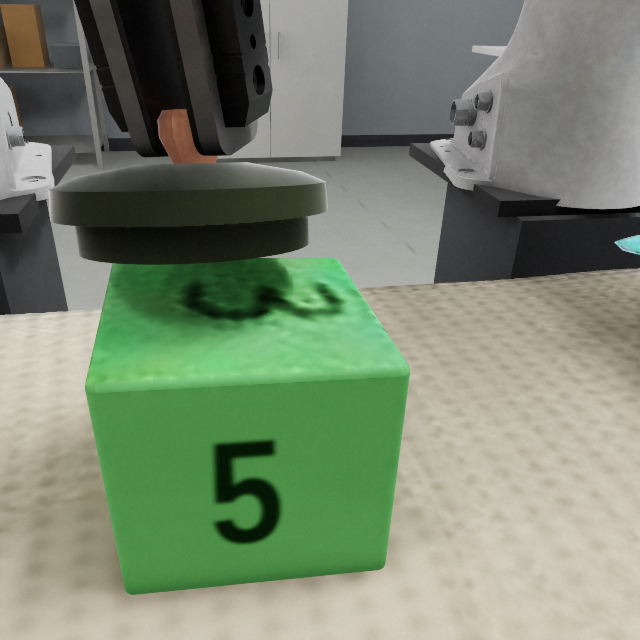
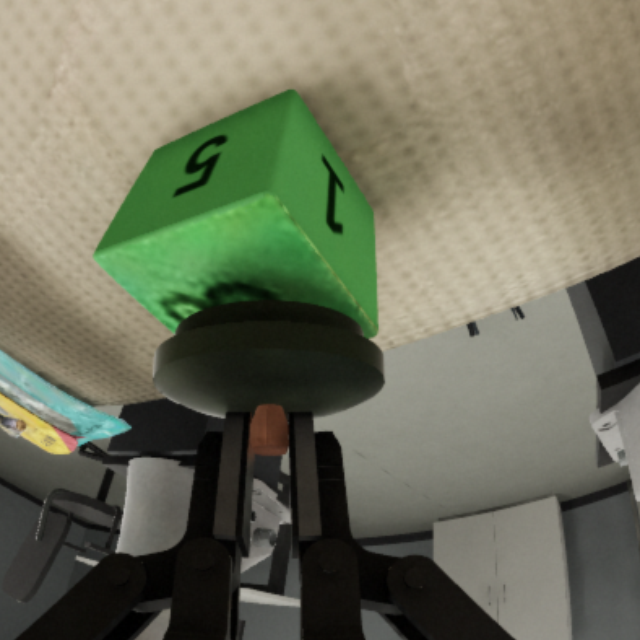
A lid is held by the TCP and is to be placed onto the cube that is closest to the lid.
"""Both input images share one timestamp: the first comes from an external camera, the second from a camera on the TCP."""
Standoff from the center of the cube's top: 12.2 mm
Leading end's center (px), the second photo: (269, 344)

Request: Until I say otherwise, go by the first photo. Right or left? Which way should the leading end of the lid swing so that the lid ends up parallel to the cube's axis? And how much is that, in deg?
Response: 1° left

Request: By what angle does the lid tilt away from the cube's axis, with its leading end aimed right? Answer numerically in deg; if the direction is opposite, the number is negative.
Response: 1
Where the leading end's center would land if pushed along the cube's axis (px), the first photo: (201, 288)

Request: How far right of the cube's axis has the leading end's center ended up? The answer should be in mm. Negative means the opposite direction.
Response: -9.4
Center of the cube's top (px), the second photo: (233, 302)
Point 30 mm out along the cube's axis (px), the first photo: (234, 185)
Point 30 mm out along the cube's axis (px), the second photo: (213, 384)

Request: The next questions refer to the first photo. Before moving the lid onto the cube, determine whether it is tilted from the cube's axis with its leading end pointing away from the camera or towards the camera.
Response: Towards

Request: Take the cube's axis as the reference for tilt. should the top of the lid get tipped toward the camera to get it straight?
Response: yes
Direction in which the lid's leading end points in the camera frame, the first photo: [0.02, 0.96, 0.27]
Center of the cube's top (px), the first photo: (239, 302)
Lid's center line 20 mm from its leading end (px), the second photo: (268, 408)
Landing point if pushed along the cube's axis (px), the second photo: (274, 313)

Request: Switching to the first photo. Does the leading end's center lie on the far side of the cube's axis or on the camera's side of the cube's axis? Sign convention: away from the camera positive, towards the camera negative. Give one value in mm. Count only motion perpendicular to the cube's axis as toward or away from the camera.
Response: 9.3

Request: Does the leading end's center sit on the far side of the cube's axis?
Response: Yes
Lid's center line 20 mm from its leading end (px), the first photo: (191, 163)
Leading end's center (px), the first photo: (198, 245)

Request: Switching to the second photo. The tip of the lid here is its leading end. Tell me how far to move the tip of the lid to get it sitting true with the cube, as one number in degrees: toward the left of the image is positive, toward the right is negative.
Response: -9°

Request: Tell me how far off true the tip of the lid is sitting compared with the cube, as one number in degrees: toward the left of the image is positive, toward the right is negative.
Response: 9°

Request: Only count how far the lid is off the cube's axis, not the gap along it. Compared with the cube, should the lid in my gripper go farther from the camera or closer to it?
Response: It should go closer to the camera.

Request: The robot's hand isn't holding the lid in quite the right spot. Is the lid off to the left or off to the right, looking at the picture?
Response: It's off to the right.
